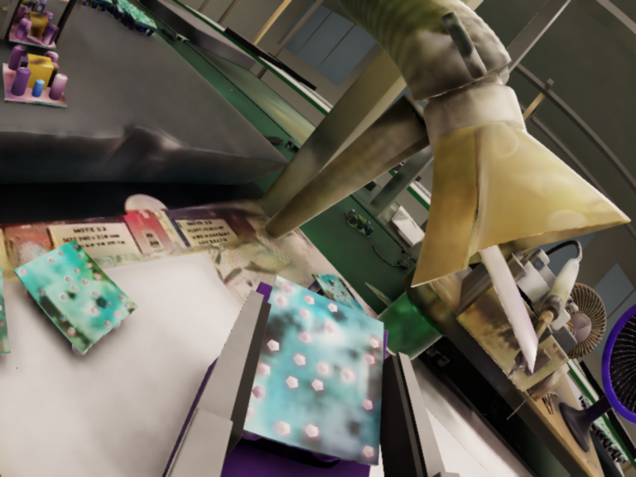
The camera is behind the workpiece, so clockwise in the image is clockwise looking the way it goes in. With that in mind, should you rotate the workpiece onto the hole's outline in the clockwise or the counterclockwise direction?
Rotate it in the clockwise direction.

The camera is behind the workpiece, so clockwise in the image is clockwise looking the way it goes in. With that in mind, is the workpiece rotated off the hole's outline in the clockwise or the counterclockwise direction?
It's rotated off in the counterclockwise direction.

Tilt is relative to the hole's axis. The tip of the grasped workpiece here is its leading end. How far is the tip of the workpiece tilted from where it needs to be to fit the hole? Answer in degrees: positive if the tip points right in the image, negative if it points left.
-8°

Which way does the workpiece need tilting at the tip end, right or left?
Right

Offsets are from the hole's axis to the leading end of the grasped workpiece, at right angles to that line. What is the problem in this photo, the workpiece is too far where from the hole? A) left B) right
A
